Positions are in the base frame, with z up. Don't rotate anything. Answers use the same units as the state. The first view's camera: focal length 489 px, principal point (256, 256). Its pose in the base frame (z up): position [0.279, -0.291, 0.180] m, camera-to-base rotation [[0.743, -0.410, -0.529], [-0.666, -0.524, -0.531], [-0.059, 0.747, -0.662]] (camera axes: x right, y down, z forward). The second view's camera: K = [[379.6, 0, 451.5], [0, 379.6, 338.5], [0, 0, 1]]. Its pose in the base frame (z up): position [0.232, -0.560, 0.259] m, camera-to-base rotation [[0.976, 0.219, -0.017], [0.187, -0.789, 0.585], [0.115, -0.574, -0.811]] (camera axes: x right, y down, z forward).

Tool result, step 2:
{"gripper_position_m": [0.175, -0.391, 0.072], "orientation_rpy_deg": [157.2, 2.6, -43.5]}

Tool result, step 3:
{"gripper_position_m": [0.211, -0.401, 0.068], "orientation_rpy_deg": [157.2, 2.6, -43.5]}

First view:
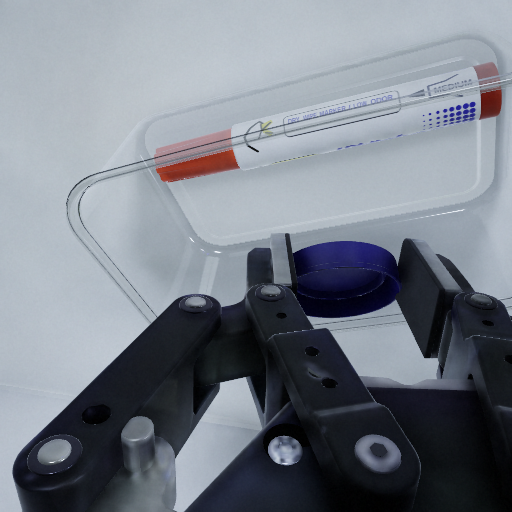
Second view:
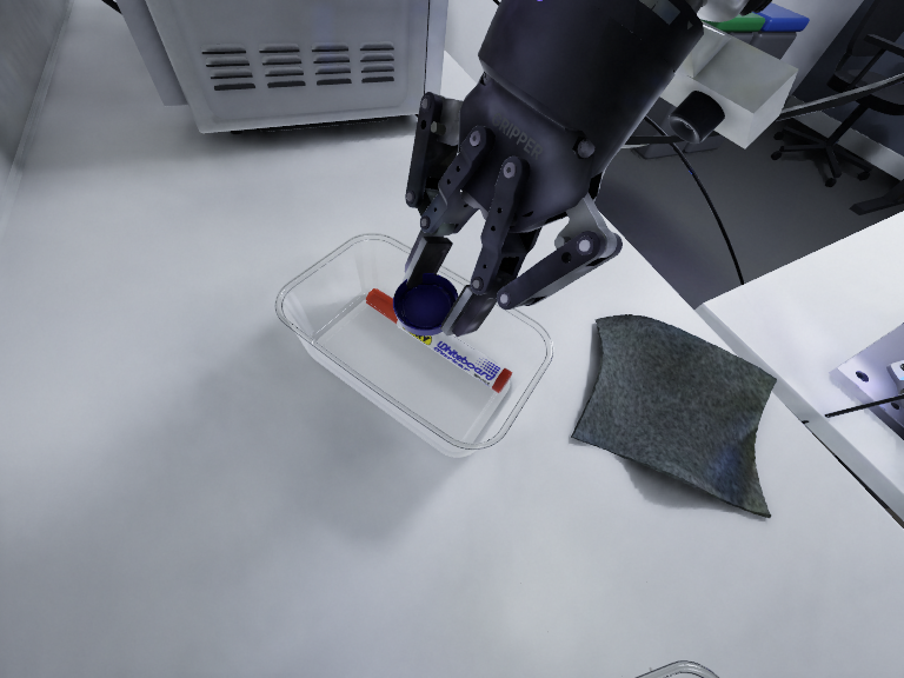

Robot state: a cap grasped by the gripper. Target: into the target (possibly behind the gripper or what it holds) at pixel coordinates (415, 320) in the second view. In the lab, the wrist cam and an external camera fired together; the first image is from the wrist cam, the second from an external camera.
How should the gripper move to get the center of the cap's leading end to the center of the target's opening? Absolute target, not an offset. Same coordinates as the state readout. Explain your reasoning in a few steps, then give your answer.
Now at [0.211, -0.401, 0.068]
Move by [-0.006, -0.002, -0.014]
x: 0.211 - 0.006 = 0.205
y: -0.401 - 0.002 = -0.403
z: 0.068 - 0.014 = 0.054
Final answer: [0.205, -0.403, 0.054]
